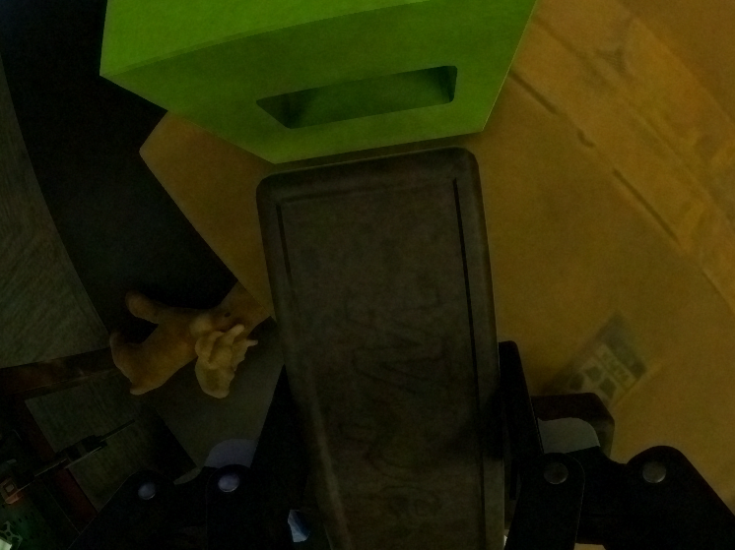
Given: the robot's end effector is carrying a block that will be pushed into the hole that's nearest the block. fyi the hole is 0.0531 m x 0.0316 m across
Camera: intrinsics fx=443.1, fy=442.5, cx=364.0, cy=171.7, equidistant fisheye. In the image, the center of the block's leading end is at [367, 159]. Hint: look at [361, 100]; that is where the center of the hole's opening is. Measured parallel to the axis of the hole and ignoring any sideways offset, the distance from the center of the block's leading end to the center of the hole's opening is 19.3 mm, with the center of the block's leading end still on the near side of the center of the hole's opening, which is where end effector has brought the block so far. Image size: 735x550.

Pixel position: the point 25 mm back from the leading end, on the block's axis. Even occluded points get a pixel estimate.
[381, 259]

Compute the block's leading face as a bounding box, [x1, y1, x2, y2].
[256, 142, 469, 174]

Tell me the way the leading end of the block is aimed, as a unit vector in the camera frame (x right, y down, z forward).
[-0.14, -0.99, 0.01]

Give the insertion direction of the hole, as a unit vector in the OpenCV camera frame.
[-0.13, -0.98, 0.17]

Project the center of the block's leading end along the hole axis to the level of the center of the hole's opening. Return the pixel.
[358, 86]

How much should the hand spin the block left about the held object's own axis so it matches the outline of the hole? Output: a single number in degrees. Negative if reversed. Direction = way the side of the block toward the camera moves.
0

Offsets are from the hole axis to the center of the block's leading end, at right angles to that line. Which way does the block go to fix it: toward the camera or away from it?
Away from the camera, 11.2 mm.

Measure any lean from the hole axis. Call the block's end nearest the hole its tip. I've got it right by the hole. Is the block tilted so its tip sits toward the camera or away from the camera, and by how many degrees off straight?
Tip toward the camera, 9°

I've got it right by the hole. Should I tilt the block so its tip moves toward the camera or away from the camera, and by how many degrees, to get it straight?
Tip away from the camera, 9°

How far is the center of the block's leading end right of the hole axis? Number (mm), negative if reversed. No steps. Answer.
-0.5

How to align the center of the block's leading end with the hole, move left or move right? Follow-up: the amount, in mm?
0.5 mm right

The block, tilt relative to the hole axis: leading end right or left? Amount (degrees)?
1° left

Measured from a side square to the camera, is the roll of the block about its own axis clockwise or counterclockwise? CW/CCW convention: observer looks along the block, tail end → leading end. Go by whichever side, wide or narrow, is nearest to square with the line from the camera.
counterclockwise
